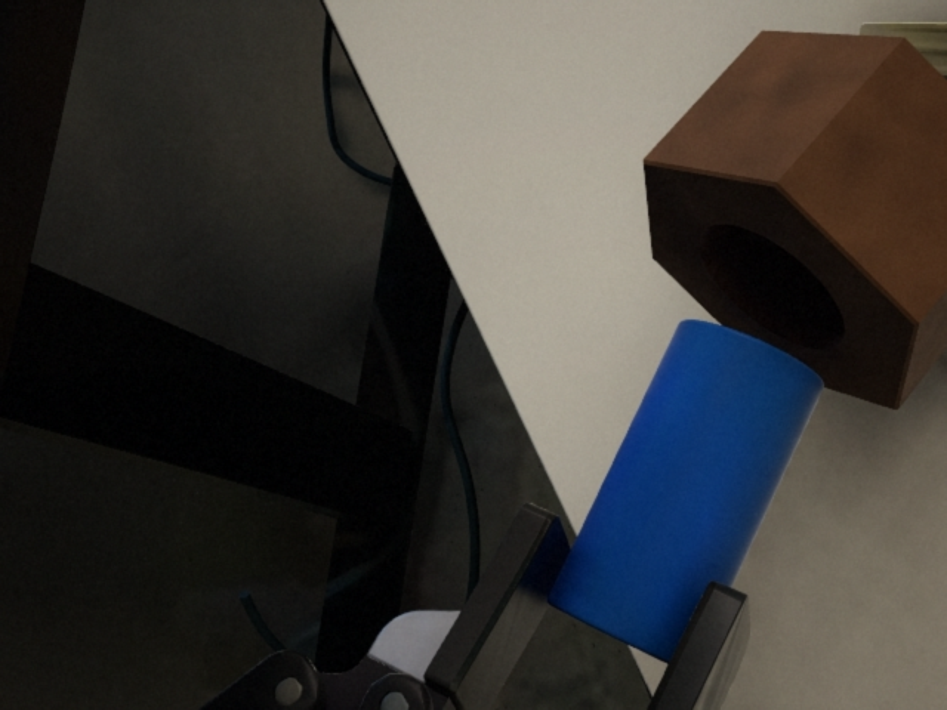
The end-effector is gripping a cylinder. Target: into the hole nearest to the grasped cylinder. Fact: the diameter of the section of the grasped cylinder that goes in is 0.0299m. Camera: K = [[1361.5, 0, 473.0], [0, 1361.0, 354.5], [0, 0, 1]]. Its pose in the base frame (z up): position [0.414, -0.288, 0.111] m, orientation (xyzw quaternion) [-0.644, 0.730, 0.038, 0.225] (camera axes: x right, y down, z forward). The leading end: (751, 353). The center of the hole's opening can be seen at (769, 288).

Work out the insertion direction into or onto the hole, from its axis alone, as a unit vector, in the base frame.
[0.71, -0.64, -0.31]
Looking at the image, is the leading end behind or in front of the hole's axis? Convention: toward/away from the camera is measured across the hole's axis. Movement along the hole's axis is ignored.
behind
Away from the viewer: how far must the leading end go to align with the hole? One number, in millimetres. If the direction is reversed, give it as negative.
-9
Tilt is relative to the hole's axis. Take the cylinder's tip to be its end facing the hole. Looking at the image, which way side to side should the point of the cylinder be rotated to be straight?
Right
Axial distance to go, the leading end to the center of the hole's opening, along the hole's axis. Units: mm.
9 mm
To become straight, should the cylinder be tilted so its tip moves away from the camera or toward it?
It should be tilted so its tip moves away from the camera.
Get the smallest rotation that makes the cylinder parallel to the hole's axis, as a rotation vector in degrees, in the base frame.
[7, 13, -11]
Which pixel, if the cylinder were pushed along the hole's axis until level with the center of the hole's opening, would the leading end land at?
(779, 320)
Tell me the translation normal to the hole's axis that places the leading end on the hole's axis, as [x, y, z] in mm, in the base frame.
[3.8, -0.4, 9.6]
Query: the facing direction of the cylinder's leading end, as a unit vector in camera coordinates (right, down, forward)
[0.44, -0.89, 0.12]
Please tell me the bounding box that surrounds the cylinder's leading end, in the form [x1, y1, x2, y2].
[680, 318, 825, 388]
